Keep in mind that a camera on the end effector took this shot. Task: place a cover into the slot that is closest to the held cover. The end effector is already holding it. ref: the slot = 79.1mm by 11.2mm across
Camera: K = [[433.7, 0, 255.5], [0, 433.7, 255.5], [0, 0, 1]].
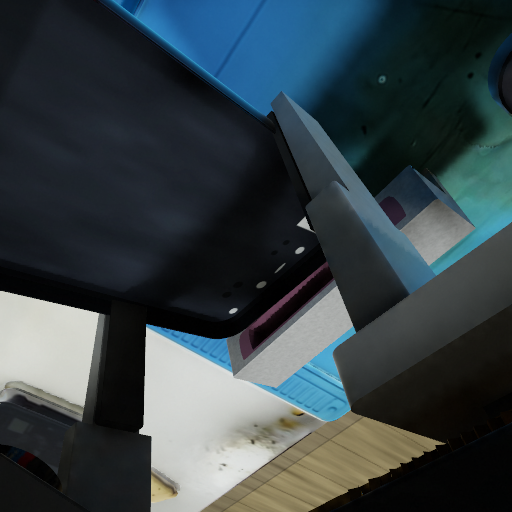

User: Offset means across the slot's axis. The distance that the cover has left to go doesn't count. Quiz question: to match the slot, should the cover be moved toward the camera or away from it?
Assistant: Away from it
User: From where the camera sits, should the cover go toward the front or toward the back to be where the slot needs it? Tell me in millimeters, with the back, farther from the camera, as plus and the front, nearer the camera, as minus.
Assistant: +12.7 mm
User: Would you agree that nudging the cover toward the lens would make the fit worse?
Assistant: Yes
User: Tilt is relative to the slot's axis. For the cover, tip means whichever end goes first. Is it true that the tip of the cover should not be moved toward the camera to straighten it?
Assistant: No
